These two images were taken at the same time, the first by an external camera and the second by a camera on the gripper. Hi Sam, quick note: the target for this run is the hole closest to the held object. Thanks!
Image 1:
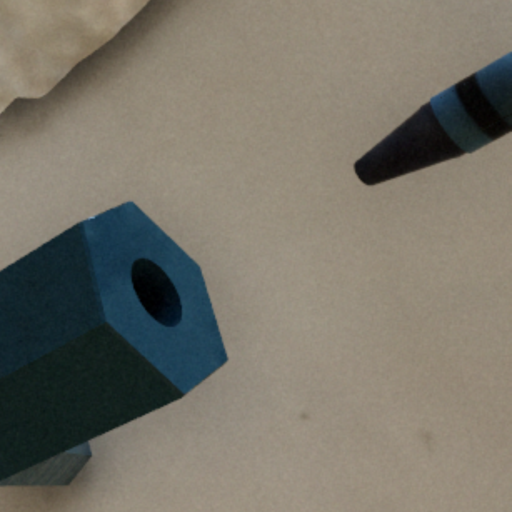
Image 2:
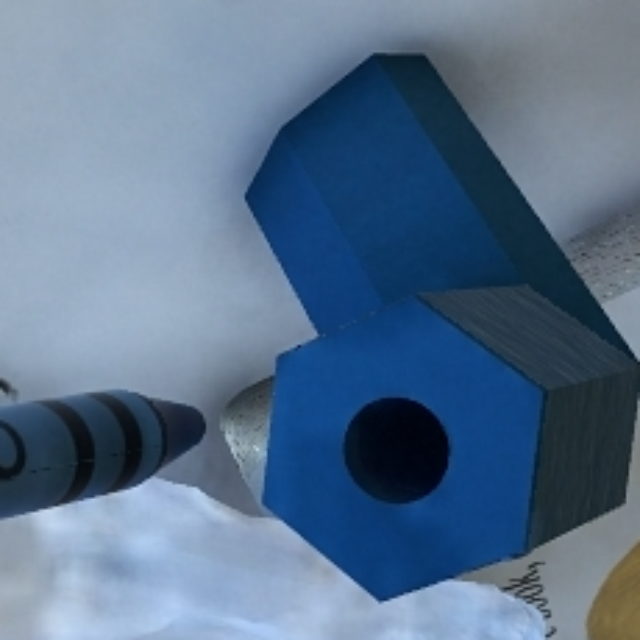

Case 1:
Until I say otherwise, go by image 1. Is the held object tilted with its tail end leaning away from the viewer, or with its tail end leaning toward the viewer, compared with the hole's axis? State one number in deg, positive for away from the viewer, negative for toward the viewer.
1
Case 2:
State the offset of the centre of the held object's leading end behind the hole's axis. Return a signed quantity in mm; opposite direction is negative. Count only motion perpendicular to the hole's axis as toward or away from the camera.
8.5
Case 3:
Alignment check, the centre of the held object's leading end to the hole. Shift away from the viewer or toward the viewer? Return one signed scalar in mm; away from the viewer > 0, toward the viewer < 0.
-8.5
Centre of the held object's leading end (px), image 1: (360, 175)
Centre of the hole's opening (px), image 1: (156, 292)
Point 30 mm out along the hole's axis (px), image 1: (348, 189)
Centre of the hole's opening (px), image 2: (395, 450)
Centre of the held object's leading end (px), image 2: (188, 425)
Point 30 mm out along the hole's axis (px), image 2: (267, 486)
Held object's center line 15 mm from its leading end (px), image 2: (100, 442)
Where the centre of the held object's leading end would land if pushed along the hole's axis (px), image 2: (321, 400)
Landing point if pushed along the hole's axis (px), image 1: (180, 273)
